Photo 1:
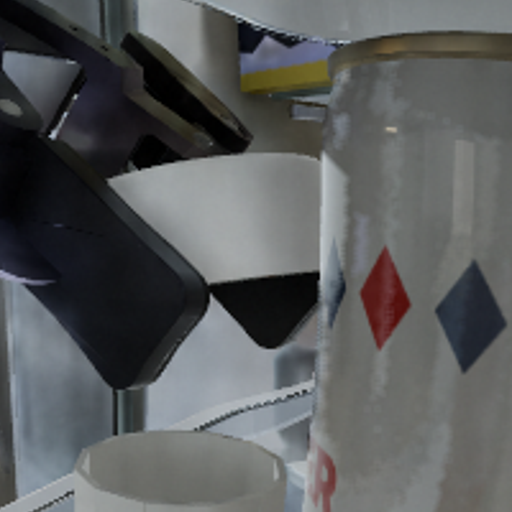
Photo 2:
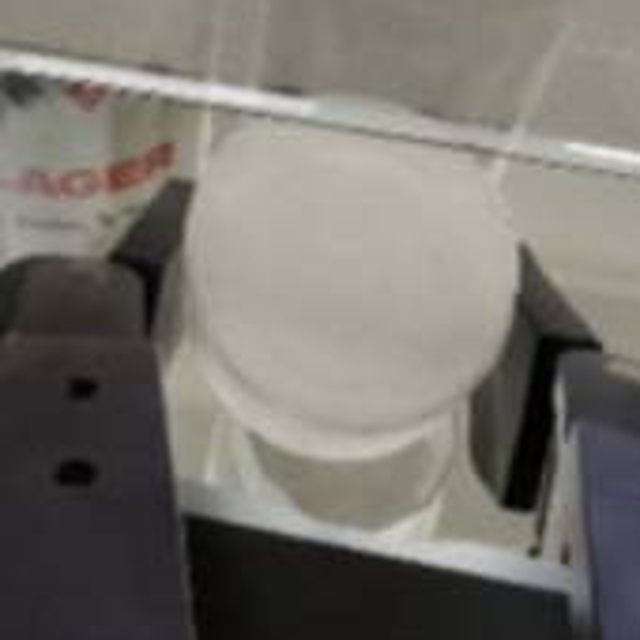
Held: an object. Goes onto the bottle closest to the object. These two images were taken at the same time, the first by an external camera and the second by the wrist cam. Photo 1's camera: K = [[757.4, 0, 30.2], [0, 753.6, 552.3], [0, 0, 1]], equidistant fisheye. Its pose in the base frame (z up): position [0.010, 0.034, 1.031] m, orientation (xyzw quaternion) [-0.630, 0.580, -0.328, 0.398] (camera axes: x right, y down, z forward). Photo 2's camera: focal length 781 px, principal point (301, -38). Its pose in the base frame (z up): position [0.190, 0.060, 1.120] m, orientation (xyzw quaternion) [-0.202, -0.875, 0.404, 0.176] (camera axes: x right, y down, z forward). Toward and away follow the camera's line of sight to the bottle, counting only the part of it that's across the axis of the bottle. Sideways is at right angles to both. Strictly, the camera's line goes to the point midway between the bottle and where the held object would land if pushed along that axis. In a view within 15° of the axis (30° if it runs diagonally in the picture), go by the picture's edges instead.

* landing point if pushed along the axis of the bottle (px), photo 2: (304, 380)
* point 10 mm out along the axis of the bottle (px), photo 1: (182, 408)
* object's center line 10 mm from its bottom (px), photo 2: (345, 261)
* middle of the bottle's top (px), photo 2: (352, 397)
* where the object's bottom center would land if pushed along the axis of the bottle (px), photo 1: (211, 451)
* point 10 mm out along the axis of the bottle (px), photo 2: (363, 370)
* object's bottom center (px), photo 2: (336, 284)
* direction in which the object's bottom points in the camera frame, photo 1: [0.19, 0.94, 0.30]
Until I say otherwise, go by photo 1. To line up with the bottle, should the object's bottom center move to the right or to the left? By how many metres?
left, 0.0055 m
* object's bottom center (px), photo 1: (216, 283)
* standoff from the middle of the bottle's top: 0.0312 m
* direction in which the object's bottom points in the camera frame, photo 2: [-0.09, 0.63, 0.77]
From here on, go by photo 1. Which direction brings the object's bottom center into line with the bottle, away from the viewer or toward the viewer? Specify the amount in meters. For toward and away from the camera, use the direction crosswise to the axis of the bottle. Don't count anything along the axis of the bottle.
toward, 0.0065 m
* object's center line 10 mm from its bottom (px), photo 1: (207, 226)
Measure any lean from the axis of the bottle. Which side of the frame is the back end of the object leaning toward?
Left
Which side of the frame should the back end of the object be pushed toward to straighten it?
Right
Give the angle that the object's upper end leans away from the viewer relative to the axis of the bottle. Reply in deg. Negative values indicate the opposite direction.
8
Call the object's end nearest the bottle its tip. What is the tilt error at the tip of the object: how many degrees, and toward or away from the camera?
8° toward the camera
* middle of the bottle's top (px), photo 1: (181, 462)
